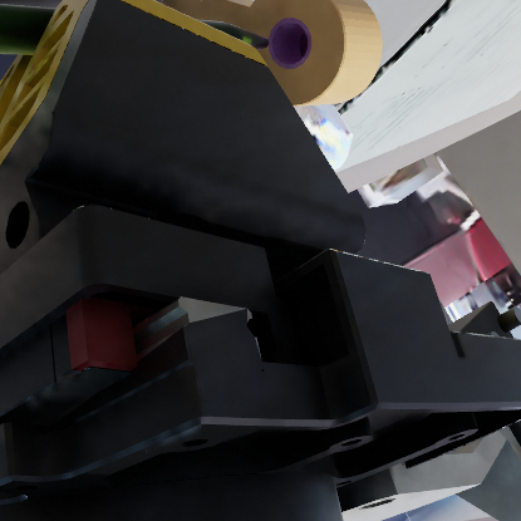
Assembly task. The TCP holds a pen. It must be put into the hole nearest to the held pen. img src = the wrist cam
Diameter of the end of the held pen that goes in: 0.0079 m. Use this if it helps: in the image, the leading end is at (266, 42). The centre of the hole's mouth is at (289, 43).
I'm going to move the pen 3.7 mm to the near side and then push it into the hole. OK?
Yes. It's already straight, so go ahead.
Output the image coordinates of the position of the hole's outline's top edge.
(290, 21)
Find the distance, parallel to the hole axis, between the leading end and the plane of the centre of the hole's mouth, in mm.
6.1 mm
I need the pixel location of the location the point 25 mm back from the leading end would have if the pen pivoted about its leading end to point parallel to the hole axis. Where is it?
(211, 39)
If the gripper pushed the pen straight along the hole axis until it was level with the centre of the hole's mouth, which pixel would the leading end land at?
(278, 43)
